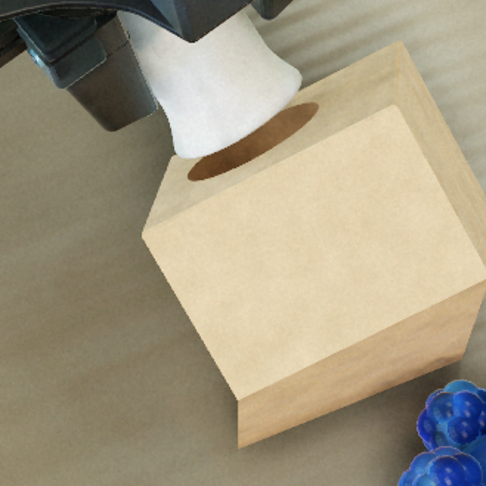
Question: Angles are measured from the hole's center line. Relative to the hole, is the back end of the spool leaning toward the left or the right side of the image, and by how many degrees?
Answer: Toward the left side, 3 degrees
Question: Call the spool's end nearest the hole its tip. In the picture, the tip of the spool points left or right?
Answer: right
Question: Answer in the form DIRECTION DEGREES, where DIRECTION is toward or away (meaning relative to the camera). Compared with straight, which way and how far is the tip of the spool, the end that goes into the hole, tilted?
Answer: away 5
